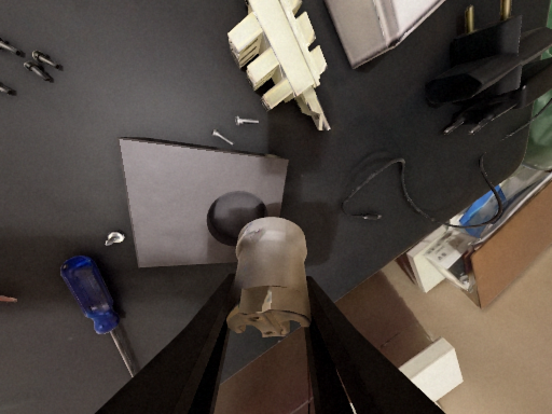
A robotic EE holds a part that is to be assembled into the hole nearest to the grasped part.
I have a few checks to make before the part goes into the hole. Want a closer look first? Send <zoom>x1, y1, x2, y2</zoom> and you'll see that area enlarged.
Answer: <zoom>160, 160, 350, 350</zoom>
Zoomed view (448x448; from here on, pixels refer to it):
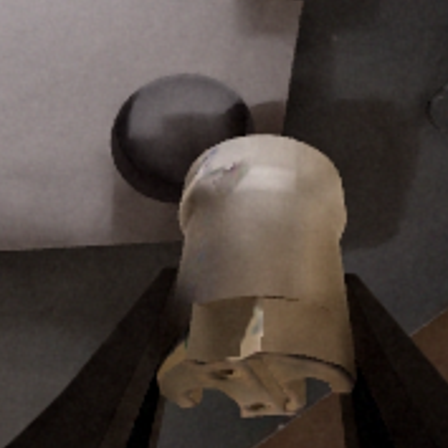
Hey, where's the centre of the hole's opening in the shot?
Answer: (186, 142)
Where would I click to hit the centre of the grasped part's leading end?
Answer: (263, 191)
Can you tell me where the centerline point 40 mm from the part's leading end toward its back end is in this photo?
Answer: (259, 362)
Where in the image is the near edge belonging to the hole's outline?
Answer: (163, 76)
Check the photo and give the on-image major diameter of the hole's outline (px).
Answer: 145 px
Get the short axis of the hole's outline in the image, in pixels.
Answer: 129 px
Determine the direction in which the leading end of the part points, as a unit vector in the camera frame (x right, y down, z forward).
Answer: [0.00, -0.62, 0.78]
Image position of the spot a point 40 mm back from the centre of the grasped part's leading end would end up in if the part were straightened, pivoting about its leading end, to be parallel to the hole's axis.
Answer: (319, 319)
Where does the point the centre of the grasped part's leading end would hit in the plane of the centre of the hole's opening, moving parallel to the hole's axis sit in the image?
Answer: (247, 154)
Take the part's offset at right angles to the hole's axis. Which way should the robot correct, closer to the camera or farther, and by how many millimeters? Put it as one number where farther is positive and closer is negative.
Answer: -10 mm
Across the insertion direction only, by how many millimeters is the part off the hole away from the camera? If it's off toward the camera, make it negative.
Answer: +10 mm
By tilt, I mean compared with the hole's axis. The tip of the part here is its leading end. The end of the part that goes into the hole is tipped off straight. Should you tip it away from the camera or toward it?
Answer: away
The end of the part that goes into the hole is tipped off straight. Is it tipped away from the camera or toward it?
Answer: toward
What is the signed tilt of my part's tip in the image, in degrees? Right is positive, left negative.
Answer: 18°
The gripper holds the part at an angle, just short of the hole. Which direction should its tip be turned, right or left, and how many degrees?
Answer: Left, 18 degrees
